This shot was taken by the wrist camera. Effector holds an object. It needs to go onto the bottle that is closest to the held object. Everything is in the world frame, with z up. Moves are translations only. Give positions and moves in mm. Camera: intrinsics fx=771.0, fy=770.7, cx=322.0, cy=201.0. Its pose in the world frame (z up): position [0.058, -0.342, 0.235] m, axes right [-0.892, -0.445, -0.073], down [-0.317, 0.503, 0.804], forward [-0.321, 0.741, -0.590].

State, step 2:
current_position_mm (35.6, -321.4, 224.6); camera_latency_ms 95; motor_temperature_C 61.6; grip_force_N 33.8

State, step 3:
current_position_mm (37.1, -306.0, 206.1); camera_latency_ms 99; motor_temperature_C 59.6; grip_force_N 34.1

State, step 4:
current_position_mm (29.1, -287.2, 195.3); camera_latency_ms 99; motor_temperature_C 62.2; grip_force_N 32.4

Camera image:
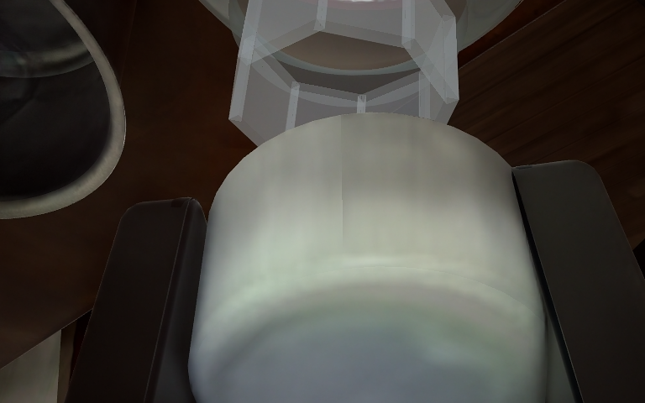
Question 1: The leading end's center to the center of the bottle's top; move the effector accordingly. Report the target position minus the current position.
(3.3, 1.9, -16.6)
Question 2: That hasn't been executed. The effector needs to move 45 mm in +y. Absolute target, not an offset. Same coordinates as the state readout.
(29.1, -242.2, 195.3)
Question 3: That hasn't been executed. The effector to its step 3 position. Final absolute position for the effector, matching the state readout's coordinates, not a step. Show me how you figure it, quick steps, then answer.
Now at (29.1, -287.2, 195.3)
Move by (8.0, -18.8, 10.8)
x: 29.1 + 8.0 = 37.1
y: -287.2 - 18.8 = -306.0
z: 195.3 + 10.8 = 206.1
=> (37.1, -306.0, 206.1)
